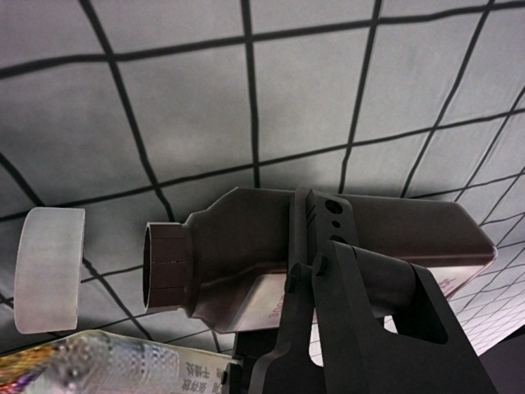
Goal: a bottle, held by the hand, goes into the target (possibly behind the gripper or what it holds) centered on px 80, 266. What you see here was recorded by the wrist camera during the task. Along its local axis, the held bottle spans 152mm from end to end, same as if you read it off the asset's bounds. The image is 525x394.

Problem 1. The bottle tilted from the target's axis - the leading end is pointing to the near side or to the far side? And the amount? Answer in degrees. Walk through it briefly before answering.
Leading end at (145, 266)
50 mm back along its center line: (272, 262)
If it were straight, that would be at (269, 262)
The difference has a component of 3.3 px to the near side
At about 1.12 px/mm, that's 3.3 / 1.12 = 2.9 mm
Its tail end leans asin(2.9 / 50) = 3° that way, so its leading end points to the far side
Final answer: 3 deg to the far side

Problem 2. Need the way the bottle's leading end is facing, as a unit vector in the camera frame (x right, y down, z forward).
[-0.92, -0.05, -0.40]

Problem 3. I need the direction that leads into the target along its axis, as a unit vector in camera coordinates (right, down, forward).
[-0.89, -0.06, -0.45]

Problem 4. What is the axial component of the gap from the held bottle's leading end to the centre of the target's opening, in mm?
20.6

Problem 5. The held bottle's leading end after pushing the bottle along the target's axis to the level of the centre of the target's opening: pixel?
(80, 268)

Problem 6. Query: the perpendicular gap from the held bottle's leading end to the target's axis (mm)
3.7
